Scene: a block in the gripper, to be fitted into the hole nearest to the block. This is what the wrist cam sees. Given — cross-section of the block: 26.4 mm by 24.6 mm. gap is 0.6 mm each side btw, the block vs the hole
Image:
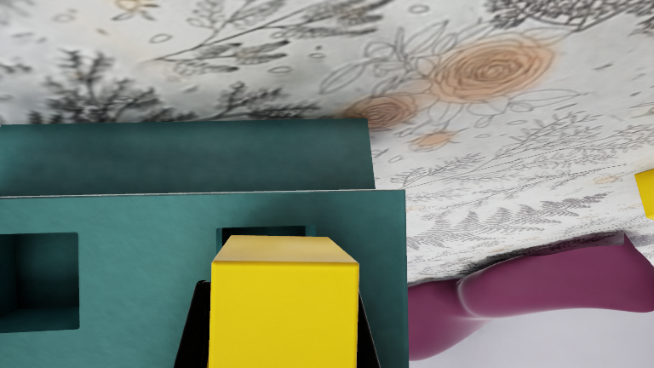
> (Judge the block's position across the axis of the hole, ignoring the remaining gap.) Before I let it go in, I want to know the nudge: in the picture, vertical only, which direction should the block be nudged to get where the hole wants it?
Up

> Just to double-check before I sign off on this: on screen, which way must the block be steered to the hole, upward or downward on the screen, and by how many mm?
Upward, 1 mm

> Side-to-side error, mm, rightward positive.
3 mm

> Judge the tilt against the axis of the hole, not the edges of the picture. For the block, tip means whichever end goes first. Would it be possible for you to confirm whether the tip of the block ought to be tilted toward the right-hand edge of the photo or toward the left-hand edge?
It ought to be tilted toward the left-hand edge.

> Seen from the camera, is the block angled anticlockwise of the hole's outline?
No

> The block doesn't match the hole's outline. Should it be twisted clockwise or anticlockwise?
anticlockwise

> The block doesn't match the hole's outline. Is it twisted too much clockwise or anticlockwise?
clockwise
